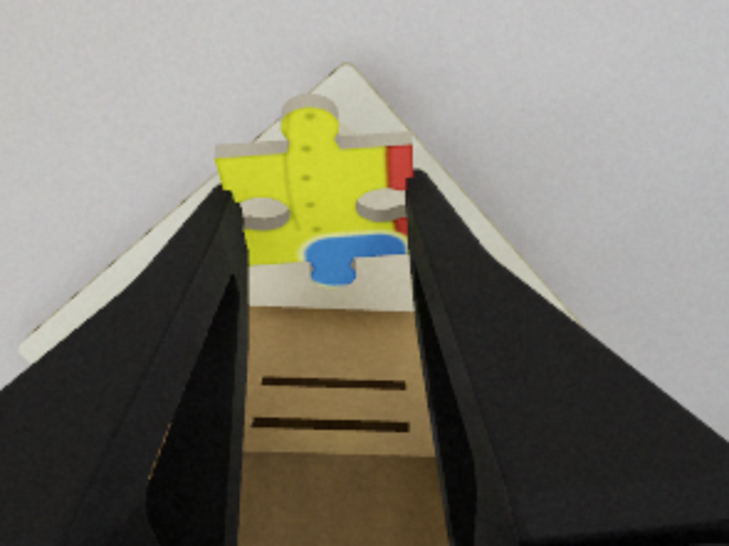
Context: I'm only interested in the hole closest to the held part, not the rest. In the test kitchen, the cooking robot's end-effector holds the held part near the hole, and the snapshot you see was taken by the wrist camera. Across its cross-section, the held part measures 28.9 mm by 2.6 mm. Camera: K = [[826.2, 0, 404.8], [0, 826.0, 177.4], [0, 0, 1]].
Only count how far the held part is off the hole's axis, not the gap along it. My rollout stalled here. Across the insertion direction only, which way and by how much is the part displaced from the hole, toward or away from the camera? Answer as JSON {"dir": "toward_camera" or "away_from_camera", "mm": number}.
{"dir": "away_from_camera", "mm": 3.8}
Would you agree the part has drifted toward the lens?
No
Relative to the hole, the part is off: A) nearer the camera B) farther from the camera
B
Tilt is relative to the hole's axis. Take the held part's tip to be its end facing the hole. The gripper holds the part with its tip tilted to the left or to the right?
The tip is tilted to the right.
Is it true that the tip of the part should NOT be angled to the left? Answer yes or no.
no
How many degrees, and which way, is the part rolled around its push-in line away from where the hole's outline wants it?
3° counterclockwise.
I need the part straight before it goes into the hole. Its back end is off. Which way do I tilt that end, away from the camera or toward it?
Away from the camera.
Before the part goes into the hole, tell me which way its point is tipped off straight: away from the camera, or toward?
Away
